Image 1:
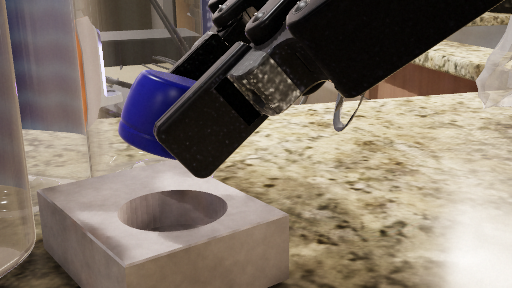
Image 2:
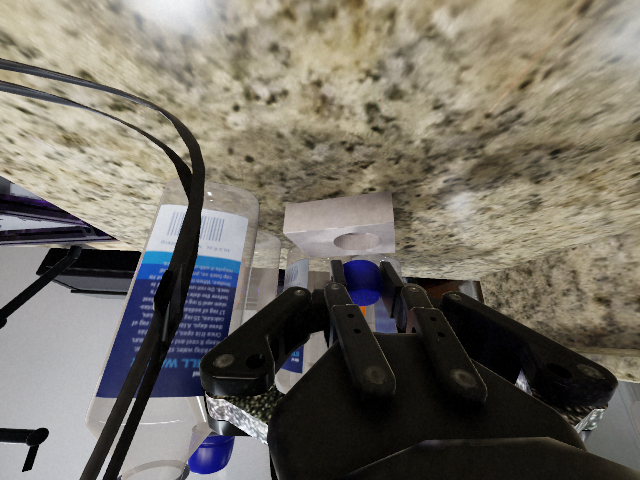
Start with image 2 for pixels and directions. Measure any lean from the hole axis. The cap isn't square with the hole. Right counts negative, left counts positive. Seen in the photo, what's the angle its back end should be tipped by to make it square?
3.5°
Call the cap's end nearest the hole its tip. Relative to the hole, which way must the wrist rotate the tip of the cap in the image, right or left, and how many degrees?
Right, 3.5 degrees
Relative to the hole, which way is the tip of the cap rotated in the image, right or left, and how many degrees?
Left, 3.5 degrees
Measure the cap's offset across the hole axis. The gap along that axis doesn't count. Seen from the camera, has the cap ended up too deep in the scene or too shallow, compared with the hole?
Too deep
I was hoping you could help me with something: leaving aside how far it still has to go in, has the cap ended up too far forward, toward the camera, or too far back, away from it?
back
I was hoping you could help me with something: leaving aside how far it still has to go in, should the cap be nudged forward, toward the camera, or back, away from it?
forward
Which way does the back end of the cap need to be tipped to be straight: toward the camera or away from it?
The back end needs to be tipped away from the camera.
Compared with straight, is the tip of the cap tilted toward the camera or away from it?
The tip is tilted 18.1° away from the camera.
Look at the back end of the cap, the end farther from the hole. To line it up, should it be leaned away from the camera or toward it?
Away
